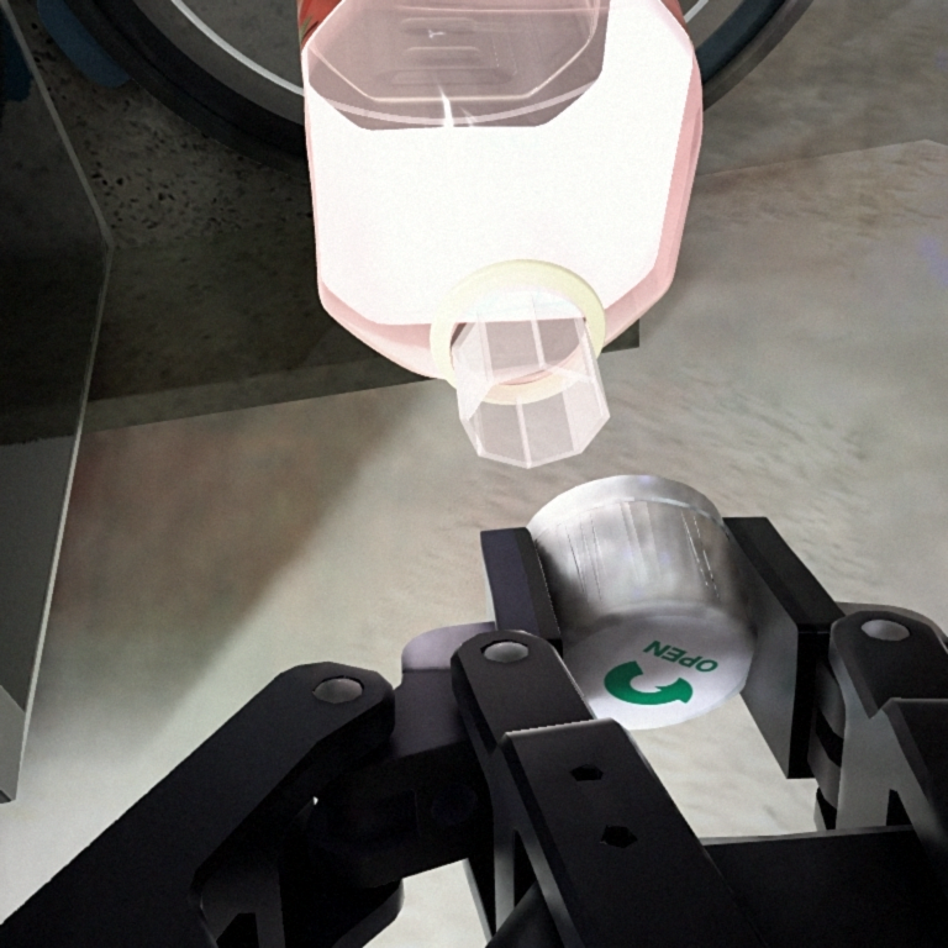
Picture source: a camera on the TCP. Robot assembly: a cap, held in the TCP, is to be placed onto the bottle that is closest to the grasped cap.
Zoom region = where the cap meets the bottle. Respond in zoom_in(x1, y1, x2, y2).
zoom_in(310, 280, 820, 790)
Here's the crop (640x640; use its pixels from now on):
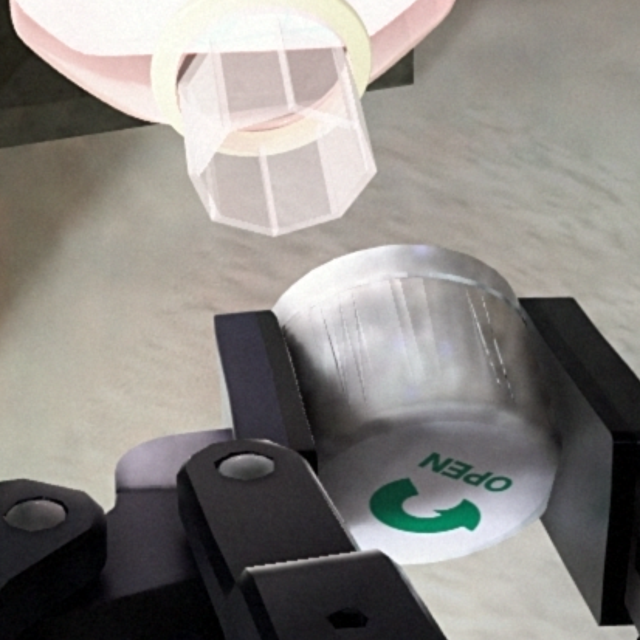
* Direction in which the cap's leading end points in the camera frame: [-0.07, -0.71, 0.70]
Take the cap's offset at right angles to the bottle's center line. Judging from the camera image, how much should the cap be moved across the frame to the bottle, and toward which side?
9 mm toward the left
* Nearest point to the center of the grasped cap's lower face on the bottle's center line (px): [316, 351]
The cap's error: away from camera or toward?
Toward the camera.
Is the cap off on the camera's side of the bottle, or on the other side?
the camera's side
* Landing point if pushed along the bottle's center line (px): [348, 155]
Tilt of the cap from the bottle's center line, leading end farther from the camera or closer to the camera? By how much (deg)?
3° farther
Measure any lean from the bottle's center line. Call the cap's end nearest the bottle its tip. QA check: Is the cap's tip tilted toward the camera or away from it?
The tip is tilted 3° away from the camera.
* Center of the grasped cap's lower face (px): [388, 332]
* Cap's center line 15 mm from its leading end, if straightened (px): [411, 438]
